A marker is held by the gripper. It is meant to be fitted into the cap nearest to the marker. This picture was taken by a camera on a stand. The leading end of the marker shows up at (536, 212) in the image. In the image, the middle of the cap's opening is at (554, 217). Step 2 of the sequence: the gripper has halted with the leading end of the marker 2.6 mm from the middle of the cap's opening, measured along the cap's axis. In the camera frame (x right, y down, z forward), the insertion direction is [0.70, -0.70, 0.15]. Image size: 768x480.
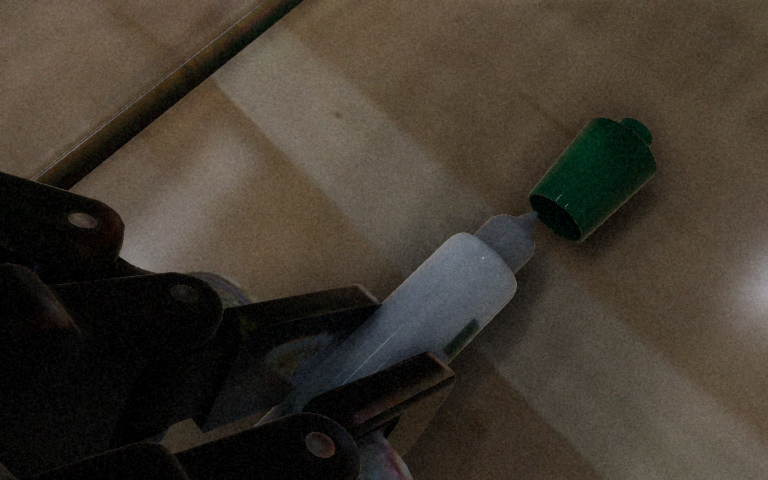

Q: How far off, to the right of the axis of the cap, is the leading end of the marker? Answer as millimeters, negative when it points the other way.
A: -3.6

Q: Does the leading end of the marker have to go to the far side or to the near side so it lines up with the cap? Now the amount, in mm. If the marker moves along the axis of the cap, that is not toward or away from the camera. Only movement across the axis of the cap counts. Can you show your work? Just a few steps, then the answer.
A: Leading end at (536, 212), cap at (554, 217)
Gap along the axis ≈ 2.6 mm
Pushed straight in, it lands at (544, 204)
Its miss has a component of 3.1 px to the near side
Scale that way ≈ 1.71 px/mm
Offset = 3.1 / 1.71 = 1.8 mm
So: 1.8 mm to the far side

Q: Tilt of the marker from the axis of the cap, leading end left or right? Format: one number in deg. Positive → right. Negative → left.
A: +1

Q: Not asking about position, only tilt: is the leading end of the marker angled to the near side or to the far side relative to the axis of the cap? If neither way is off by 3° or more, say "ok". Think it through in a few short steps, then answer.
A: Leading end at (536, 212)
30 mm back along its center line: (437, 310)
If it were straight, that would be at (438, 314)
The difference has a component of 1.3 px to the near side
At about 0.65 px/mm, that's 1.3 / 0.65 = 2.0 mm
Its rear end leans asin(2.0 / 30) = 4° that way, so its leading end points to the far side
So: far side
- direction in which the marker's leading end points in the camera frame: [0.71, -0.67, 0.21]
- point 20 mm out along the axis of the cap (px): (491, 284)
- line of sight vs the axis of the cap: 69°
